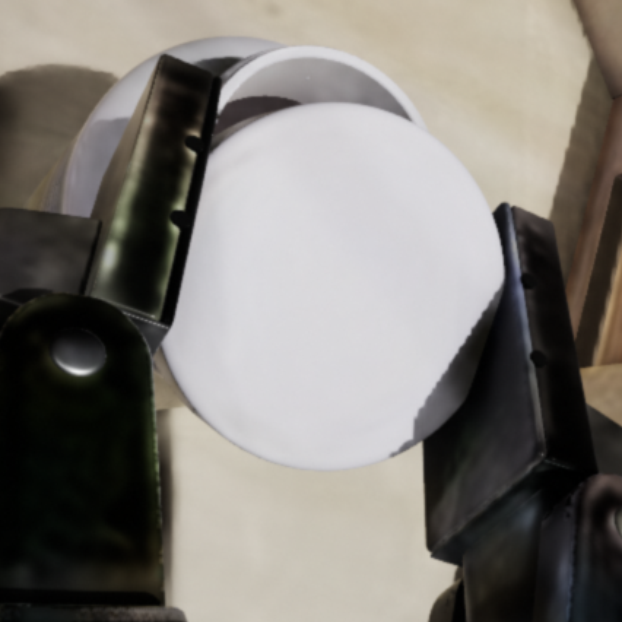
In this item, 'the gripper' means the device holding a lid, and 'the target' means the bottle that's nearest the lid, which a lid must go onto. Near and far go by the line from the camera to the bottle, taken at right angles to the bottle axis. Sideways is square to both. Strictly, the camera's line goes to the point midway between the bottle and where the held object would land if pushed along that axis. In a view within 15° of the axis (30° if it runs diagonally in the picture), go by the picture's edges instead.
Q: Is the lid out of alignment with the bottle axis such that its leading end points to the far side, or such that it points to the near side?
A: Far side
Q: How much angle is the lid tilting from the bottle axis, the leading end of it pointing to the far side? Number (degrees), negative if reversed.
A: 11
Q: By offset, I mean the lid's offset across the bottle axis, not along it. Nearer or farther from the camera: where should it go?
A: farther
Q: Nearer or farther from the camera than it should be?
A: nearer
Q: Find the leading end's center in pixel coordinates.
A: (309, 279)
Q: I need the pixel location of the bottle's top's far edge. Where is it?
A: (429, 124)
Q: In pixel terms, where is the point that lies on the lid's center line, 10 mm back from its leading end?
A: (335, 285)
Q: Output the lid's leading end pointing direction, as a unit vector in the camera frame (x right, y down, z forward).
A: [-0.31, 0.01, 0.95]
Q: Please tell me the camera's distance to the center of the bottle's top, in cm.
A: 13.1 cm
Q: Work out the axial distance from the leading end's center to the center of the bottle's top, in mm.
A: 7.3 mm
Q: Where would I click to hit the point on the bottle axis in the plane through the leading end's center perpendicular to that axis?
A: (351, 157)
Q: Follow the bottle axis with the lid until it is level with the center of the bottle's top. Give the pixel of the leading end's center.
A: (286, 288)
